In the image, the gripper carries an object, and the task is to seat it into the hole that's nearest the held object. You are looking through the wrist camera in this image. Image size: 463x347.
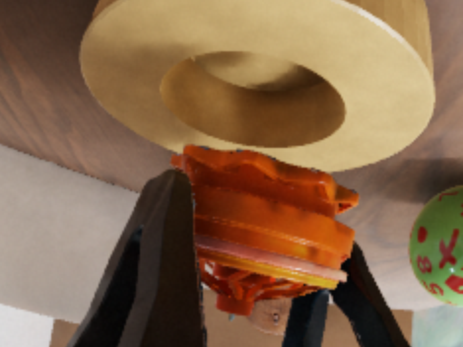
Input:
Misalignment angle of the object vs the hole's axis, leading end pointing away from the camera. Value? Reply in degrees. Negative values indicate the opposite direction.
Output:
-9
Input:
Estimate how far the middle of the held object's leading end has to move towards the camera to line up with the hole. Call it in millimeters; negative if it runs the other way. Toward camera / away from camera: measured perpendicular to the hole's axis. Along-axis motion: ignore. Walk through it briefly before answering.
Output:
Leading end at (264, 177), hole at (251, 107)
Gap along the axis ≈ 21.9 mm
Pushed straight in, it lands at (275, 105)
Its miss has a component of 6.2 px towards the camera
Scale that way ≈ 1.72 px/mm
Offset = 6.2 / 1.72 = 3.6 mm
Final answer: -3.6
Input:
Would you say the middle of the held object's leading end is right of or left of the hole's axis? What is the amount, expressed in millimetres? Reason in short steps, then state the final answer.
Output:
Leading end at (264, 177), hole at (251, 107)
Gap along the axis ≈ 21.9 mm
Pushed straight in, it lands at (275, 105)
Its miss has a component of 22.4 px right
Scale that way ≈ 3.52 px/mm
Offset = 22.4 / 3.52 = 6.4 mm
Final answer: right, 6.4 mm
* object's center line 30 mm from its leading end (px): (237, 290)
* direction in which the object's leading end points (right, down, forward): [0.22, -0.94, 0.25]
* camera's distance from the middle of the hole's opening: 12.9 cm
